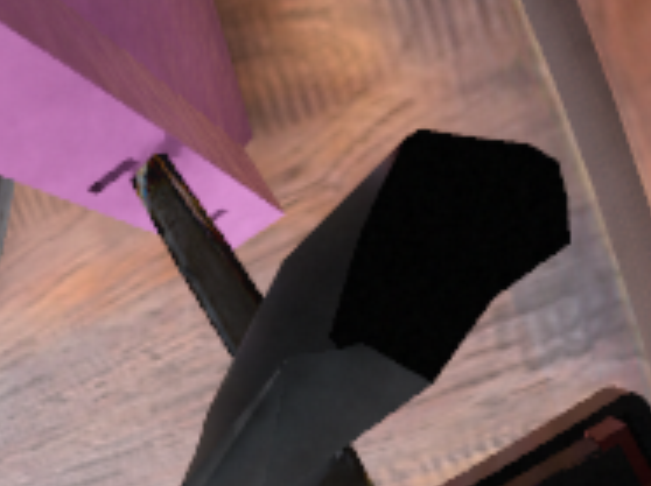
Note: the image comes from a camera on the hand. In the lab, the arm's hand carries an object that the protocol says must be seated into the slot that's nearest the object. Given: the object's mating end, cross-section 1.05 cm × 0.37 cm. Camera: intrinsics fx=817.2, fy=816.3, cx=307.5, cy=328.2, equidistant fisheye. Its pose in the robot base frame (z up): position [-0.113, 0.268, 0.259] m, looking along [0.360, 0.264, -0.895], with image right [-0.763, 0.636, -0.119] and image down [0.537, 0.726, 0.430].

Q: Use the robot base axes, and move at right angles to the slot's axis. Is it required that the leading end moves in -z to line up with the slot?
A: No

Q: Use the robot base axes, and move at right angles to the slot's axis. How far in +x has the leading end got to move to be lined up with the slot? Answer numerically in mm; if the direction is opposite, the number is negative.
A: 5.4

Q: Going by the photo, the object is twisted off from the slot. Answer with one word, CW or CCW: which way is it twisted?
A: CCW

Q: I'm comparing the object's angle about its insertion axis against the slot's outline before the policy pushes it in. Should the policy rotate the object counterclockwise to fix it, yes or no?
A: No.

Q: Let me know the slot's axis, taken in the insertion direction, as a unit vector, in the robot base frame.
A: [0.00, -0.90, -0.44]

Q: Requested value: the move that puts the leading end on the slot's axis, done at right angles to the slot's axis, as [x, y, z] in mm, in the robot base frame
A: [5.4, -2.1, 4.3]

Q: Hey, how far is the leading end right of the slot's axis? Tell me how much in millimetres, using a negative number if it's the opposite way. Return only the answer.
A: 7.0

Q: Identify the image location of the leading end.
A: (147, 166)

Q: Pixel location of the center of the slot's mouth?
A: (113, 175)

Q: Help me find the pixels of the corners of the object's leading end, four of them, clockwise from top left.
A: (153, 152), (166, 152), (141, 179), (129, 180)

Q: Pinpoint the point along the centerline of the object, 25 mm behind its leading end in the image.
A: (206, 267)

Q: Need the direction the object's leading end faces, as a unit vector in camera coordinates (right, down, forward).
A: [-0.52, -0.84, 0.16]

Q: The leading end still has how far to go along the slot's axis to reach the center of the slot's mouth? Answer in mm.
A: 1.3 mm

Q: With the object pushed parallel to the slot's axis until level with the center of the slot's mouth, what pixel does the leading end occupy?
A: (144, 161)

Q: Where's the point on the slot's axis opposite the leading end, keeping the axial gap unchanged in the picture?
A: (115, 180)
